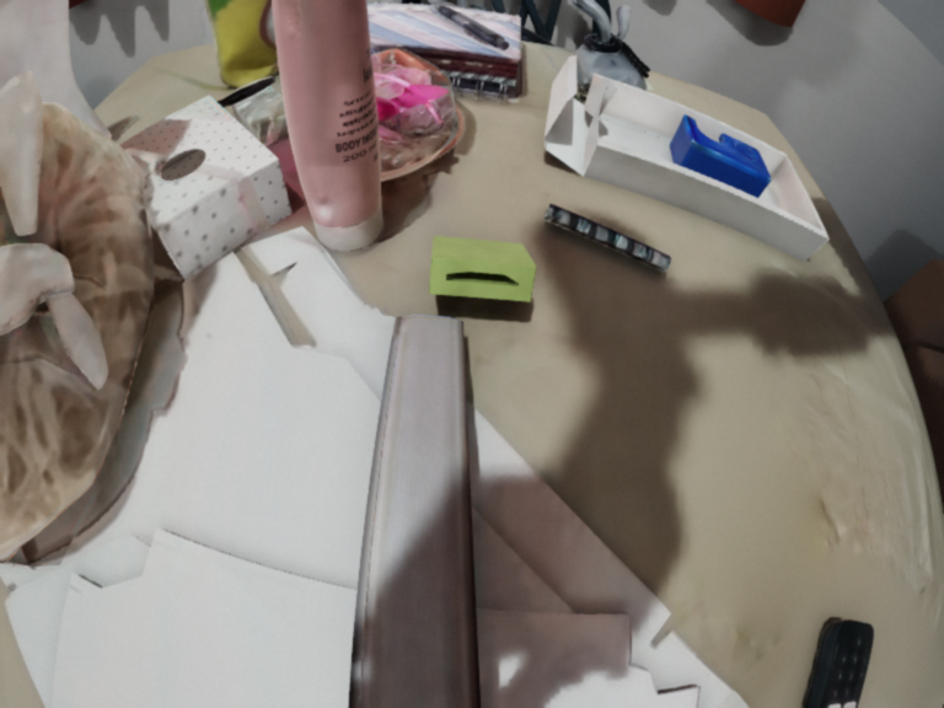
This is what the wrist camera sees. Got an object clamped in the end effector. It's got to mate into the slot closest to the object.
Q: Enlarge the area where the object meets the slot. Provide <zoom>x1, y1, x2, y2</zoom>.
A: <zoom>310, 190, 620, 500</zoom>
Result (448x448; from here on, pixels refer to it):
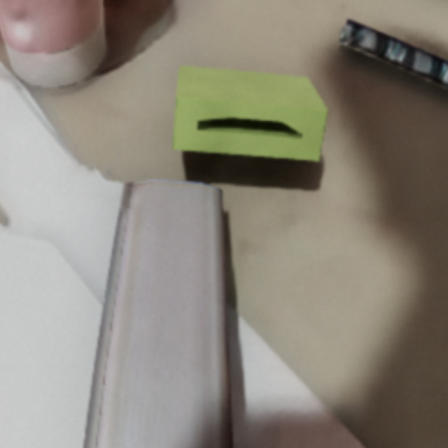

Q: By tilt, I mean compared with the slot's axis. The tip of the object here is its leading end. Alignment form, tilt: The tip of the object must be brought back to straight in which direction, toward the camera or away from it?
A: The tip must be brought back 9° away from the camera.

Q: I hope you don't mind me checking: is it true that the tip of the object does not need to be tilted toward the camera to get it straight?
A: Yes

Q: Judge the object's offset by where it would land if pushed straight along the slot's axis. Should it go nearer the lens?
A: Yes

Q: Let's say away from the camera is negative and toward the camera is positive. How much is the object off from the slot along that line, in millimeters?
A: -16.4 mm
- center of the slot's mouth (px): [250, 126]
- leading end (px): [173, 184]
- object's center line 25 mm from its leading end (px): [169, 235]
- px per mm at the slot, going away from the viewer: 3.0
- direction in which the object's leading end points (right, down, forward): [-0.04, -0.64, 0.77]
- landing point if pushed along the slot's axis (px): [173, 179]
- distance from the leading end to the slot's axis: 30.0 mm
